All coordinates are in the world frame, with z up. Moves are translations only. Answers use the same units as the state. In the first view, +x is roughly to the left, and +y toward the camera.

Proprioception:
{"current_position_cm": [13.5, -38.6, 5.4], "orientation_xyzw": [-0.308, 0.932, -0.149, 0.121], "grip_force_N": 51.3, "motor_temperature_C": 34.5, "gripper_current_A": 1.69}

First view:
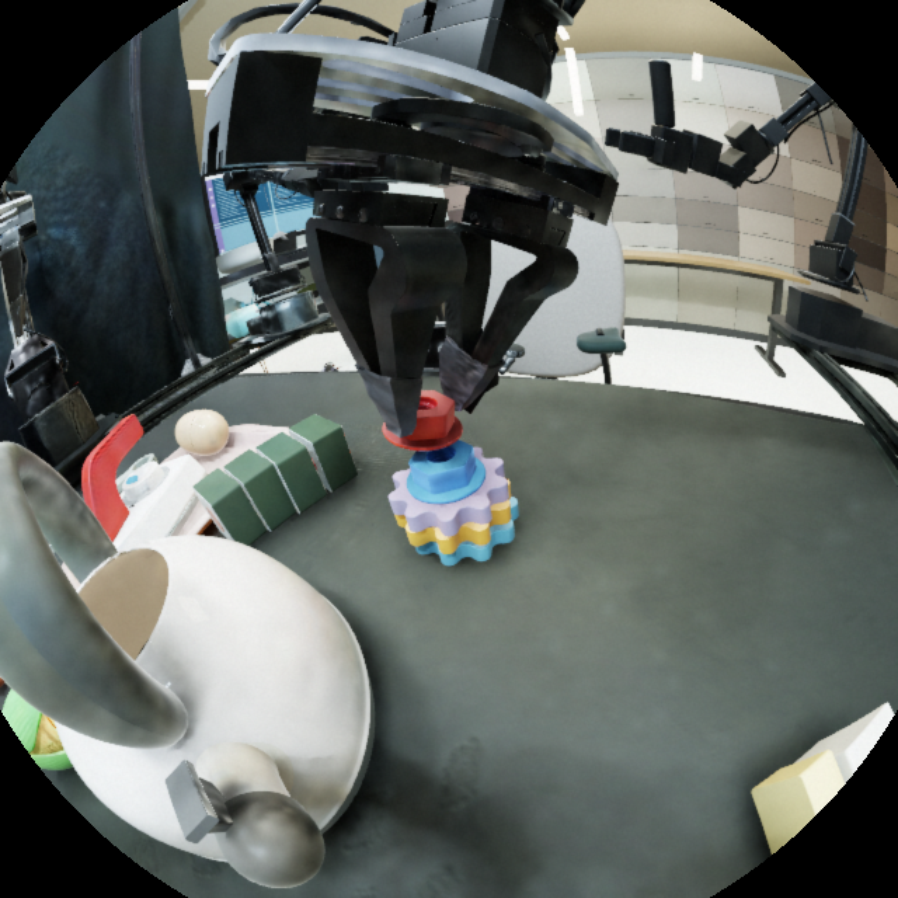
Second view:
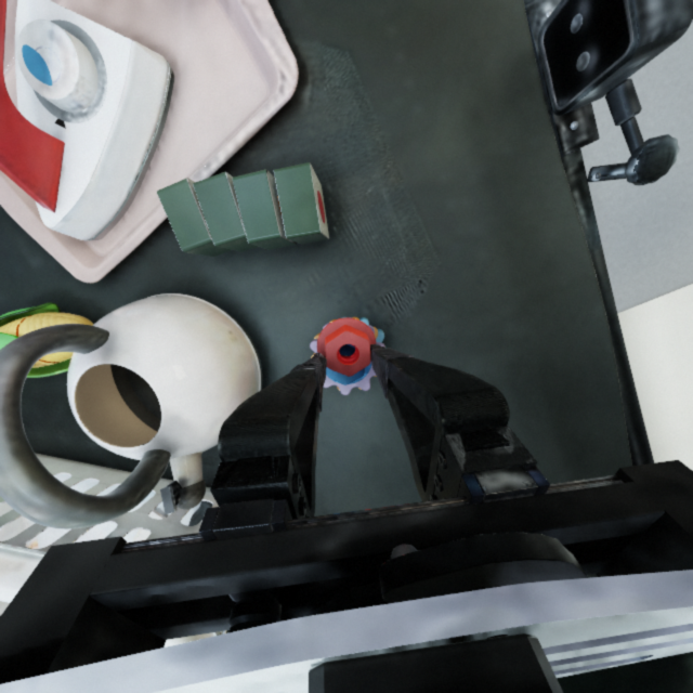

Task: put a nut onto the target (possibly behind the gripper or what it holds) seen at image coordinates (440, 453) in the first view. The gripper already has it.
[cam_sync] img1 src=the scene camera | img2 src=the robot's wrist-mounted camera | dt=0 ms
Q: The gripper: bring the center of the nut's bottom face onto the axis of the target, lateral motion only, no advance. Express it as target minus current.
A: [-0.6, 1.2, 0.0]
